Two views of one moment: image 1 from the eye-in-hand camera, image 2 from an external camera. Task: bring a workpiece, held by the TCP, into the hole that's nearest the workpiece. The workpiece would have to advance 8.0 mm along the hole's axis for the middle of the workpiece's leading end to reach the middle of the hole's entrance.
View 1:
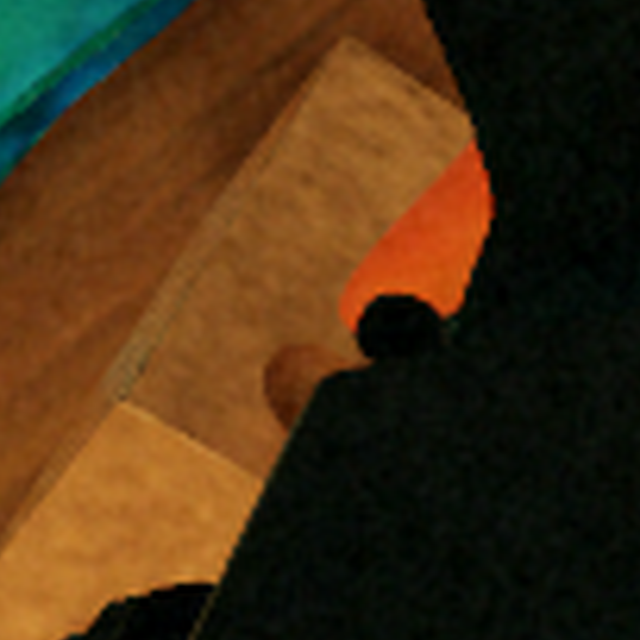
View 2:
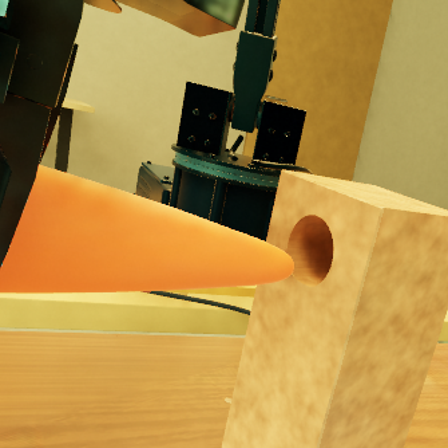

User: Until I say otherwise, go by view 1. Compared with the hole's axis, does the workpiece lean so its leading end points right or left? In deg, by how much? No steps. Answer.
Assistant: 14 degrees left
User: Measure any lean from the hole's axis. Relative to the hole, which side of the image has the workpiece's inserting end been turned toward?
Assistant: Left
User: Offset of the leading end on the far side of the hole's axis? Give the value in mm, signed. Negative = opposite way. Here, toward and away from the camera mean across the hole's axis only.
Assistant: 2
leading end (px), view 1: [347, 321]
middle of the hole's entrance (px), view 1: [336, 405]
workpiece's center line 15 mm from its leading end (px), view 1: [445, 252]
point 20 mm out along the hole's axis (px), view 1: [435, 285]
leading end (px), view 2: [292, 267]
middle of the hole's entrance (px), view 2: [309, 251]
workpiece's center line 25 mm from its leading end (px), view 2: [194, 254]
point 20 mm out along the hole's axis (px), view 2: [245, 247]
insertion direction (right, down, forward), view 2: [0.74, -0.01, 0.67]
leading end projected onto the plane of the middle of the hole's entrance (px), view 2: [317, 268]
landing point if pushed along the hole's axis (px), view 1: [309, 369]
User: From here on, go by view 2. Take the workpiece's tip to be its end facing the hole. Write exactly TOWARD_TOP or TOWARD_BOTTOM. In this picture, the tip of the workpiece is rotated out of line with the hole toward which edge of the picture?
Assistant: TOWARD_BOTTOM
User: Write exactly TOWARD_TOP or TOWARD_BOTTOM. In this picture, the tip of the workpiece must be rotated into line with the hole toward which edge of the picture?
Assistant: TOWARD_TOP
